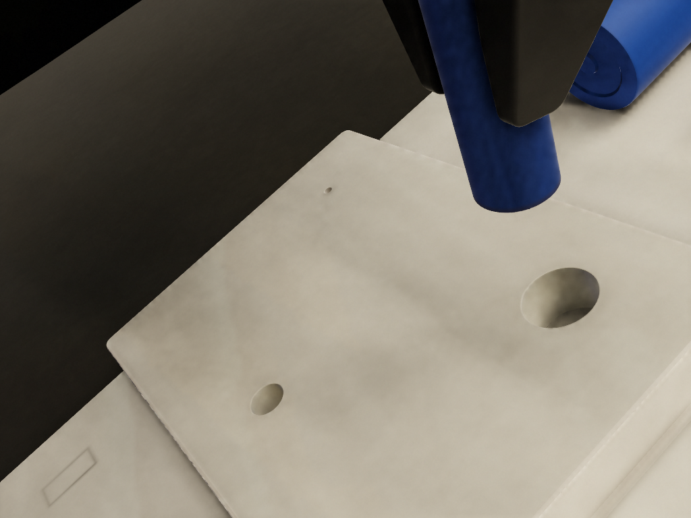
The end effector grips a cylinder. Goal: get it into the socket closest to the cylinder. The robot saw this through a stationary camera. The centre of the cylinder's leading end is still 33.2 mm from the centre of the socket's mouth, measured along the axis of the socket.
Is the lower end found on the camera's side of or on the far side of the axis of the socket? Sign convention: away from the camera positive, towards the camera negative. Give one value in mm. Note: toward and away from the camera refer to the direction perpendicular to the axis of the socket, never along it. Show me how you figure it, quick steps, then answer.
Lower end at (516, 186), socket at (559, 296)
Gap along the axis ≈ 33.2 mm
Pushed straight in, it lands at (570, 301)
Its miss has a component of 8.7 px towards the camera
Scale that way ≈ 3.36 px/mm
Offset = 8.7 / 3.36 = 2.6 mm
Answer: -2.6

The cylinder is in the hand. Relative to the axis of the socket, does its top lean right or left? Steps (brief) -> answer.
Lower end at (516, 186)
30 mm back along its center line: (482, 43)
If it were straight, that would be at (454, 54)
The difference has a component of 30.1 px right
At about 6.25 px/mm, that's 30.1 / 6.25 = 4.8 mm
Its top leans asin(4.8 / 30) = 9° that way, so its lower end points left
Answer: right

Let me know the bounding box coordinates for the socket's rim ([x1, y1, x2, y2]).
[521, 267, 598, 327]

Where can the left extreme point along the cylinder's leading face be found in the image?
(474, 200)

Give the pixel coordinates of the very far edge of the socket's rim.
(547, 272)

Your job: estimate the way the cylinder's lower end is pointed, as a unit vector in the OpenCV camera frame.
[0.31, 0.73, 0.61]

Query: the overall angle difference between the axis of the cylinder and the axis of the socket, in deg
9°
